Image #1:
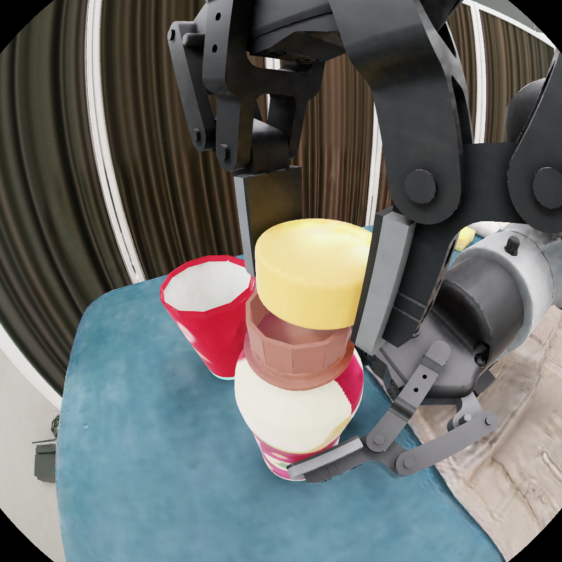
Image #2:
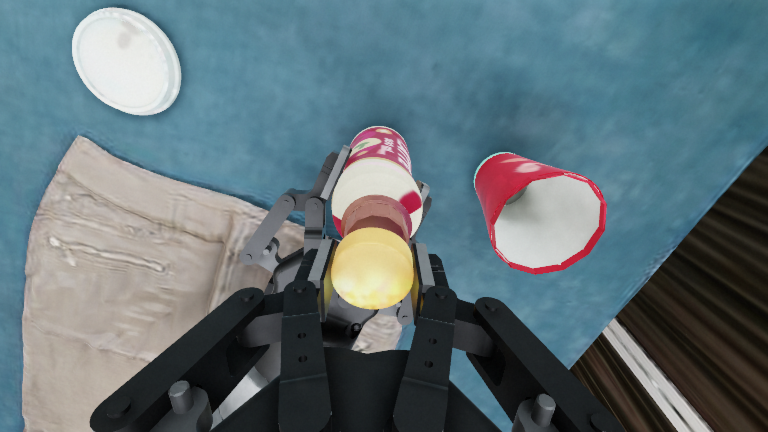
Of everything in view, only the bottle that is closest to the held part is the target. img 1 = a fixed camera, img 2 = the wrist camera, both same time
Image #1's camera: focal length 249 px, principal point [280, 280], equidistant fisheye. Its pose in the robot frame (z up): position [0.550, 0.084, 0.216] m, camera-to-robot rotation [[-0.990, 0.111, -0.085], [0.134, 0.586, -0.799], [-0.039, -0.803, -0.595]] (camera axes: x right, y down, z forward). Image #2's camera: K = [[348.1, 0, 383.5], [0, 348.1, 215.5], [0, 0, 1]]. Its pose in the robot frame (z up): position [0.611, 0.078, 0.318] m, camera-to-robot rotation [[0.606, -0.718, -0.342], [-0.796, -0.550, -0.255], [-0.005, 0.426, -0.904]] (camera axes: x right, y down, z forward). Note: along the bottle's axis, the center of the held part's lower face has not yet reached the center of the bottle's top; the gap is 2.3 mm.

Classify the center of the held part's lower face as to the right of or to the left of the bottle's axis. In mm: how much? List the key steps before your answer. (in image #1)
Leading end at [317, 288], bottle at [299, 305]
Gap along the axis ≈ 2.3 mm
Pushed straight on, it lands at [317, 294]
Its miss has a component of 17.0 px right
Scale that way ≈ 3.23 px/mm
Offset = 17.0 / 3.23 = 5.3 mm
=> 5.3 mm right
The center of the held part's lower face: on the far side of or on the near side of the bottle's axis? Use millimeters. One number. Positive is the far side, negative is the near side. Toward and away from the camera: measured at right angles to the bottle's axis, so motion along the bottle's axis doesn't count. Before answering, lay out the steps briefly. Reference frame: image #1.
Image #1: leading end at [317, 288], bottle at [299, 305]
Image #2: leading end at [374, 258], bottle at [375, 243]
Let g be the gap along the axis, d the offset away from image #1's camera, and s the offset to the right in image #1
s ≈ 5.3 mm
In image #1 it looks 5.2 mm out along the axis: 0.74 g + 0.67 d - 0.03 s = 5.2
In image #2 it looks -0.3 mm across the axis (right is positive): 0.67 d - 0.75 s = -0.3
Solving: g = 2.3 mm, d = 5.5 mm
=> 5.5
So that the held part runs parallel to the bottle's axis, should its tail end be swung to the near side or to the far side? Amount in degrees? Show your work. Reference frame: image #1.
Leading end at [317, 288]
10 mm back along its center line: [320, 260]
If it were straight, that would be at [319, 261]
The difference has a component of 0.6 px to the far side
At about 1.83 px/mm, that's 0.6 / 1.83 = 0.3 mm
Its tail end leans asin(0.3 / 10) = 2° that way, so its leading end points to the near side
=> 2° to the near side
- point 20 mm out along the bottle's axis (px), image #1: [300, 246]
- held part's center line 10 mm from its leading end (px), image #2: [373, 270]
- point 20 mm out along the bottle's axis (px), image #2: [374, 265]
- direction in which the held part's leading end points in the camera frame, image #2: [0.01, -0.47, 0.88]
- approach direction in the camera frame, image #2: [0.00, -0.43, 0.90]
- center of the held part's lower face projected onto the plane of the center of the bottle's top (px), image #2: [374, 256]
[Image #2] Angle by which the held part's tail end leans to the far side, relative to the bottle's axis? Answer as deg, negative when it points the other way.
3
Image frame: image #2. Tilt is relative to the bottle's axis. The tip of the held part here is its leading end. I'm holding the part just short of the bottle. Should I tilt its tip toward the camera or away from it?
Away from the camera.
